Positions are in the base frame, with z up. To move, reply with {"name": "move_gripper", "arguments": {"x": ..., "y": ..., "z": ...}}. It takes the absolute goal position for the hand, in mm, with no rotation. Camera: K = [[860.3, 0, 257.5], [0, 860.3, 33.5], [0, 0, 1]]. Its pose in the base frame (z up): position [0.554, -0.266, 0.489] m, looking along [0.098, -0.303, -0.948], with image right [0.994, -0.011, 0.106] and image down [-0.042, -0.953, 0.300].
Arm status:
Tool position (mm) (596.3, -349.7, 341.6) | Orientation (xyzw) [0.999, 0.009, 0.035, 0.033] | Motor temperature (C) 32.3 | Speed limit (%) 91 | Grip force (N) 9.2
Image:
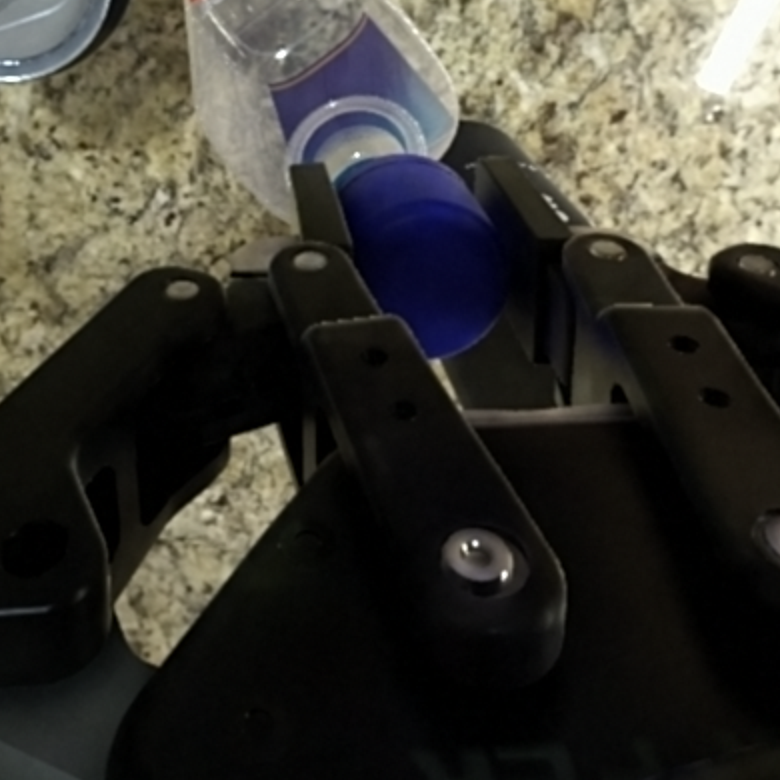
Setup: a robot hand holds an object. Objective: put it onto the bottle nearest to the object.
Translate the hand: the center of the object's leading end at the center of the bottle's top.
{"name": "move_gripper", "arguments": {"x": 594.7, "y": -351.0, "z": 329.8}}
